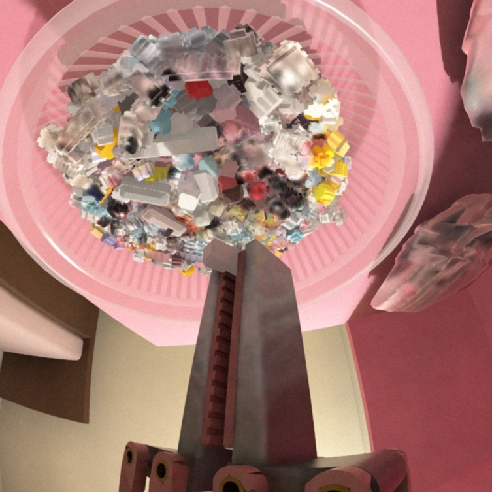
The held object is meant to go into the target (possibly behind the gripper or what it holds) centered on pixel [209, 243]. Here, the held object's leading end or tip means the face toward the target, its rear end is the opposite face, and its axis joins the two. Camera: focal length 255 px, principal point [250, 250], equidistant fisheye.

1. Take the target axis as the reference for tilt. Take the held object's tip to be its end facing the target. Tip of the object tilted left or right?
Right

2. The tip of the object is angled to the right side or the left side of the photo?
It is angled to the right side.

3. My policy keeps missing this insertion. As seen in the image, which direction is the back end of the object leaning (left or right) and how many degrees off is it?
Left, 4 degrees

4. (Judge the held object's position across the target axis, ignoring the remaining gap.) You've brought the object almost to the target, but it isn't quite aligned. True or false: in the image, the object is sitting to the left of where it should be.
False

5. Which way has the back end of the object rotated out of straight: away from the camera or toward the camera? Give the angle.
Toward the camera, 3°

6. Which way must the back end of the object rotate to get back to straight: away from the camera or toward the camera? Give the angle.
Away from the camera, 3°

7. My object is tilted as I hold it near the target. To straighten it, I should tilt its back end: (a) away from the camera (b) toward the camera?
a
